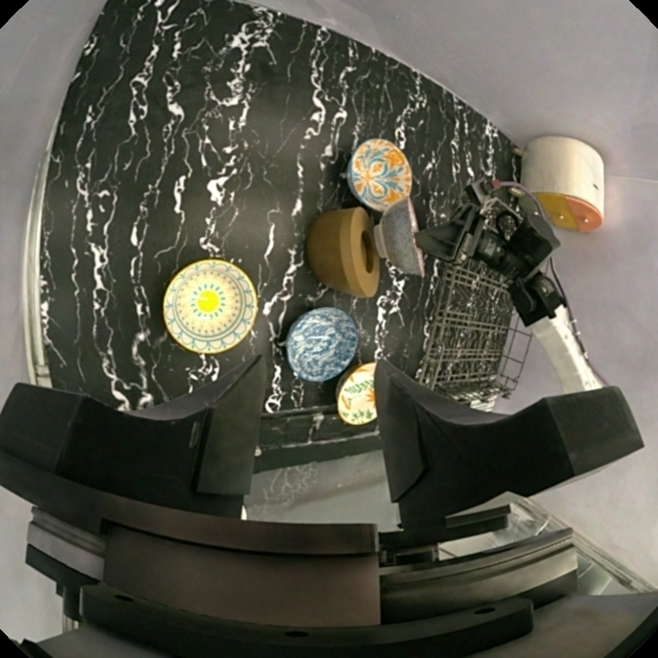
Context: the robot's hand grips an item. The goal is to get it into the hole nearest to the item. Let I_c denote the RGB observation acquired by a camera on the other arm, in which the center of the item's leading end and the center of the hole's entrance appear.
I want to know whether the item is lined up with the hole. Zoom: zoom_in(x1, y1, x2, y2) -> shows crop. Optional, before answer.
zoom_in(330, 190, 450, 310)
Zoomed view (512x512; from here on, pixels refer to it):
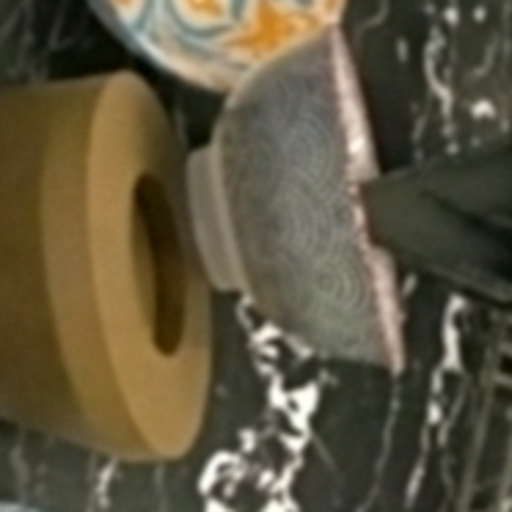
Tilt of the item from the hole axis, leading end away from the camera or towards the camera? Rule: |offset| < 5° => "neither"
neither
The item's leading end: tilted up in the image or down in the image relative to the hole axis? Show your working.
Leading end at (206, 220)
50 mm back along its center line: (348, 196)
If it were straight, that would be at (348, 204)
The difference has a component of 8.4 px up in the image
At about 2.95 px/mm, that's 8.4 / 2.95 = 2.8 mm
Its rear end leans asin(2.8 / 50) = 3° that way, so its leading end points down in the image
So: Down
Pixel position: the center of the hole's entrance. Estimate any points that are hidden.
(158, 263)
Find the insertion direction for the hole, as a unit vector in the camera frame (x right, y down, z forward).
[-0.91, 0.03, 0.42]
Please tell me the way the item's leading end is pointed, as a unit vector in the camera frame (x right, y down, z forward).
[-0.92, 0.10, 0.38]
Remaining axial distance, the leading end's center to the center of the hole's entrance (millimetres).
13.9 mm
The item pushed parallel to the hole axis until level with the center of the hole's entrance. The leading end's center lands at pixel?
(167, 225)
